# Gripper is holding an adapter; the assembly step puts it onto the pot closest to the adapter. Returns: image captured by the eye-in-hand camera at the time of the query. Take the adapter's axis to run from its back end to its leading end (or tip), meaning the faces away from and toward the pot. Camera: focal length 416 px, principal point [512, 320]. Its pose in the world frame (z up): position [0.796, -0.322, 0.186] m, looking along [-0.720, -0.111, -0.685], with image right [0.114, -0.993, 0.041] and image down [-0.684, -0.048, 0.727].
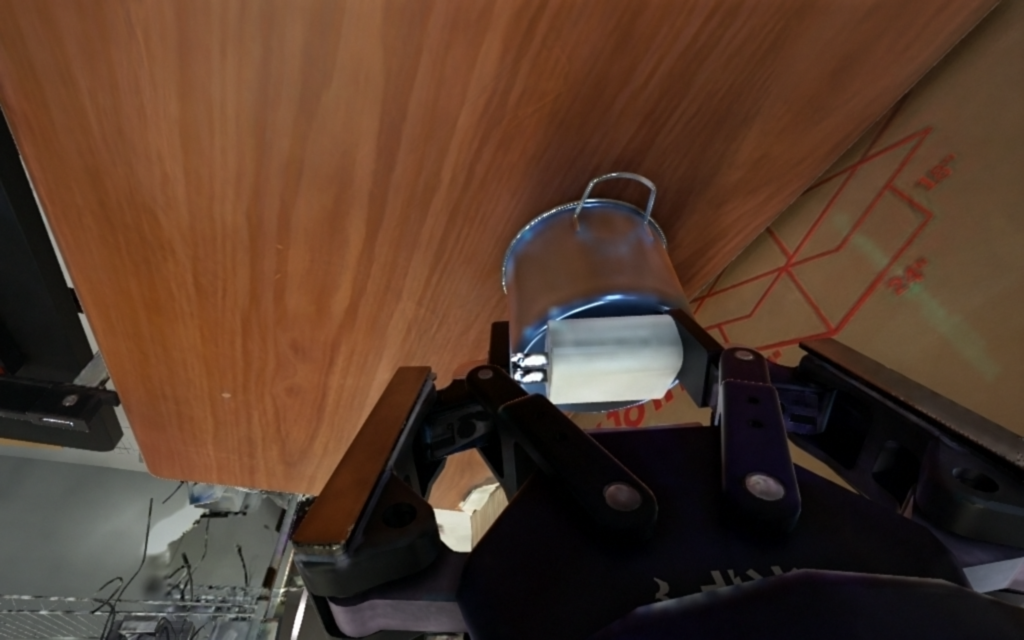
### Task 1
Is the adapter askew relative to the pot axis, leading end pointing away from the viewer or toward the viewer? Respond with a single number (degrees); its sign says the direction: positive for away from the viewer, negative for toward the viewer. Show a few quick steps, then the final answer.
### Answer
If it were straight, the adapter would be seen about 51° from end-on
It's seen about 57° from end-on
Its back end leans 57 - 51 = 6° away from the viewer, so its leading end points toward the viewer
Final answer: -6

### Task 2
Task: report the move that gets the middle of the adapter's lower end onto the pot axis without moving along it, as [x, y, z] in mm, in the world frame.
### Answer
[-24.6, -10.4, 0.0]

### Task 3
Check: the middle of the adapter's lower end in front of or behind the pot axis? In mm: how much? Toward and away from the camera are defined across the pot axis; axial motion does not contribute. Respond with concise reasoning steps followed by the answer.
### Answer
Leading end at [601, 337], pot at [607, 367]
Gap along the axis ≈ 3.1 mm
Pushed straight on, it lands at [600, 331]
Its miss has a component of 36.5 px toward the viewer
Scale that way ≈ 1.36 px/mm
Offset = 36.5 / 1.36 = 26.8 mm
Final answer: in front, 26.8 mm

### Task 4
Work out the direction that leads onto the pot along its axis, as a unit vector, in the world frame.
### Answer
[0.00, 0.00, -1.00]

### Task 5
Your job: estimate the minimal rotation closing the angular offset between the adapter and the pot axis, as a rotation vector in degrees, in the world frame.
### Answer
[-1, 6, 0]

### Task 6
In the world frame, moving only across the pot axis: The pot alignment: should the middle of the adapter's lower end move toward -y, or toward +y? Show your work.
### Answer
Move to the right ≈ -0.6 mm, along [0.41, -0.91, 0.00]
Move away from the viewer ≈ 26.7 mm, along [-0.91, -0.41, 0.00]
y: -0.6 × -0.91 + 26.7 × -0.41 = -10.4 mm
Final answer: -y

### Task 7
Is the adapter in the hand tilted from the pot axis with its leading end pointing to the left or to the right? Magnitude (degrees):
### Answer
right, 2°

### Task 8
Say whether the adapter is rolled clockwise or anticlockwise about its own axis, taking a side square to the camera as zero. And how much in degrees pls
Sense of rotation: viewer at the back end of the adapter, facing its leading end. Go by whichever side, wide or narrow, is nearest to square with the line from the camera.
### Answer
clockwise, 15°

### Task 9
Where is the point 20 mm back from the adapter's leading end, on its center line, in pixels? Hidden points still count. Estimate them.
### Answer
[610, 379]

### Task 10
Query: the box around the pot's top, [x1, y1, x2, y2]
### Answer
[517, 302, 701, 414]

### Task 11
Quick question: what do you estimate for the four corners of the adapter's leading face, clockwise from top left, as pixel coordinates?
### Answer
[547, 317], [667, 311], [648, 354], [544, 359]

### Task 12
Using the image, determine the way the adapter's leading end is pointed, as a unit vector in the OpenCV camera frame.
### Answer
[-0.04, -0.80, 0.60]

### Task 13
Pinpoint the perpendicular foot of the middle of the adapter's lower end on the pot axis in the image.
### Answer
[608, 372]

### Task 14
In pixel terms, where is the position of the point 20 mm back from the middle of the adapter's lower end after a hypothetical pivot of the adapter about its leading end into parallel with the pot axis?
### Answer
[611, 376]
